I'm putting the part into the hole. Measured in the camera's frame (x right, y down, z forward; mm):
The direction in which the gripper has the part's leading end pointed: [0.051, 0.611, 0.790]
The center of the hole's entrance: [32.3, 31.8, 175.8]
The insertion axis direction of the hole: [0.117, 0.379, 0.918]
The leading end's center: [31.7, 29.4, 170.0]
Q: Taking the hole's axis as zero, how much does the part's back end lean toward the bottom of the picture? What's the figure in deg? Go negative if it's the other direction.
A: -15
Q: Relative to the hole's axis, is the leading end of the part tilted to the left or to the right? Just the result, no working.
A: Left
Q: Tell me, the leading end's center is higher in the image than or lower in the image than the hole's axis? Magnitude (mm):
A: 0.0 mm
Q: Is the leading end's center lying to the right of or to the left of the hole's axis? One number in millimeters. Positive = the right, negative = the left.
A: +0.1
